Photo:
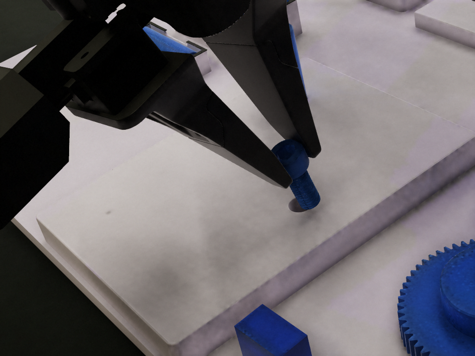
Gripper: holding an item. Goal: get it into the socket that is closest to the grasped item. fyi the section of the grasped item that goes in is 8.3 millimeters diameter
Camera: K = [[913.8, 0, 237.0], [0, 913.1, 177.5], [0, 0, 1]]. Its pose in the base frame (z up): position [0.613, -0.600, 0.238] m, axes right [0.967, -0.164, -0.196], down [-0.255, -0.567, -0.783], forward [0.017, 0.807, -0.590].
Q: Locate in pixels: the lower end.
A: x=310, y=201
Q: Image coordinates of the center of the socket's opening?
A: x=300, y=204
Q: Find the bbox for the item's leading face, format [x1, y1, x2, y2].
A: [300, 193, 320, 210]
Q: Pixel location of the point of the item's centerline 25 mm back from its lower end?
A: x=288, y=157
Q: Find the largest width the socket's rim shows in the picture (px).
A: 24 px
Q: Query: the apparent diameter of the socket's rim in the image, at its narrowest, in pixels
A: 15 px
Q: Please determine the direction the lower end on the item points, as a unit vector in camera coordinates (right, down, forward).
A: [0.37, 0.64, 0.67]
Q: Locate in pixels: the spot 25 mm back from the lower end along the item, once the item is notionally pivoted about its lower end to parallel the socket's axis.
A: x=300, y=147
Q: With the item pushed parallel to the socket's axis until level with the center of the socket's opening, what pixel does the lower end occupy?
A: x=312, y=210
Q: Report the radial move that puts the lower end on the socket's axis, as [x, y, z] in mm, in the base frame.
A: [-3.4, 5.4, 0.0]
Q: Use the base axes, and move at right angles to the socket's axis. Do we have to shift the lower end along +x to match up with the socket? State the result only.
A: no
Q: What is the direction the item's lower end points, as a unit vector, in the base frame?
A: [0.21, 0.12, -0.97]
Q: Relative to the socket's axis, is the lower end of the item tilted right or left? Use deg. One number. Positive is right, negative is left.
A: 11
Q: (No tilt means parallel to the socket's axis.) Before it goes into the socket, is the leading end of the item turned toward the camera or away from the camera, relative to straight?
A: away
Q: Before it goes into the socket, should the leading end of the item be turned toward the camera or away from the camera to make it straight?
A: toward
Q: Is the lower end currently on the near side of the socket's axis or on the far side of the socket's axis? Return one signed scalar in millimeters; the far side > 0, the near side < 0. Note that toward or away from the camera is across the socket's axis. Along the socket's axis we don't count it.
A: -5.0
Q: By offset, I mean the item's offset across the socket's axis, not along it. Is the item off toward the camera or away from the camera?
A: toward the camera
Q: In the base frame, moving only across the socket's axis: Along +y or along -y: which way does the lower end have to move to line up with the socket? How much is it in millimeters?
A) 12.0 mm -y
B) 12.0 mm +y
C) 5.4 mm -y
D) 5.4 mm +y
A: D
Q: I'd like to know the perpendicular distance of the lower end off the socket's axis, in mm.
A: 6.4 mm
